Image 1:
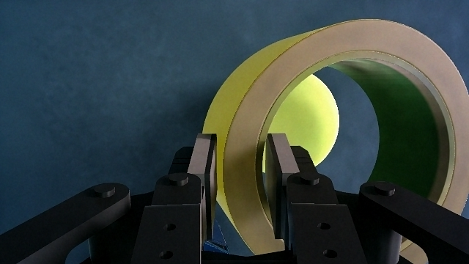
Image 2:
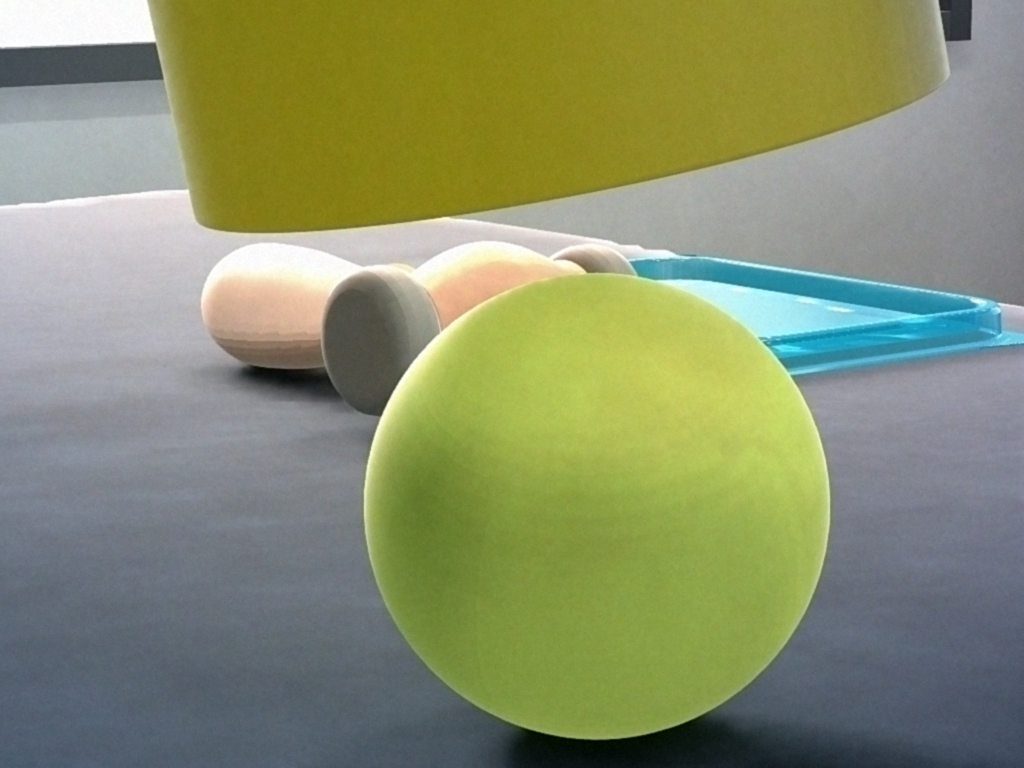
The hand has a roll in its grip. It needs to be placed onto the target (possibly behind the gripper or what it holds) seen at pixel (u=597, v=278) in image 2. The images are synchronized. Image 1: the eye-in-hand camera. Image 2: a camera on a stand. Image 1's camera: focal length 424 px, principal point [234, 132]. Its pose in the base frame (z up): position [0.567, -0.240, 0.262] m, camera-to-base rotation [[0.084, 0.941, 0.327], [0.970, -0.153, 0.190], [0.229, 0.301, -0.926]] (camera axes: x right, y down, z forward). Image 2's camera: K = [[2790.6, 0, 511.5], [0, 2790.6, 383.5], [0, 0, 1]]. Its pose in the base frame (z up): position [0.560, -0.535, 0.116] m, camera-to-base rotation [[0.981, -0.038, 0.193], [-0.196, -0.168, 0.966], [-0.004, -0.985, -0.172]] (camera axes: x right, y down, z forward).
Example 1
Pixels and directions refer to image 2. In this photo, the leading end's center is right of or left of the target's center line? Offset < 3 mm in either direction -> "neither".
Left
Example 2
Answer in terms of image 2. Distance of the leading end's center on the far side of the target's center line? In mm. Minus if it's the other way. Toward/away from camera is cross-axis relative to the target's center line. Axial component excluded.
-5.8
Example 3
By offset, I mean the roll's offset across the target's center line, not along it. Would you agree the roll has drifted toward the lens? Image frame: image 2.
Yes
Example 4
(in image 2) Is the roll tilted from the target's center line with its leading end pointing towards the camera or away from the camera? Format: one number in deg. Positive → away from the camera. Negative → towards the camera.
2
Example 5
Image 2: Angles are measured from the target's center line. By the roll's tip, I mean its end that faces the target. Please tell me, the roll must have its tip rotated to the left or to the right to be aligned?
To the left.
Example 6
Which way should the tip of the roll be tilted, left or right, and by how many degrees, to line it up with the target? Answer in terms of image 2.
Left, 11 degrees
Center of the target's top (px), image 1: [303, 138]
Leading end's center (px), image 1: [308, 142]
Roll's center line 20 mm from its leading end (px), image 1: [326, 148]
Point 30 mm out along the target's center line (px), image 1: [328, 159]
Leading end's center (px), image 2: [568, 146]
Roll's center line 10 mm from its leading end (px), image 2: [554, 73]
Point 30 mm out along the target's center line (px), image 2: [597, 59]
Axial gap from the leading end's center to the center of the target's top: 18.7 mm
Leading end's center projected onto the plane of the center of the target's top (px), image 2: [568, 283]
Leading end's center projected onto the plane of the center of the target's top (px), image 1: [294, 130]
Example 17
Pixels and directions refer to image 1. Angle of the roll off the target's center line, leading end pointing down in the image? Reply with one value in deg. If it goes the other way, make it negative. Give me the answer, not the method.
11
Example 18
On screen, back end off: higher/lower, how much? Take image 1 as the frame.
Higher, 11°
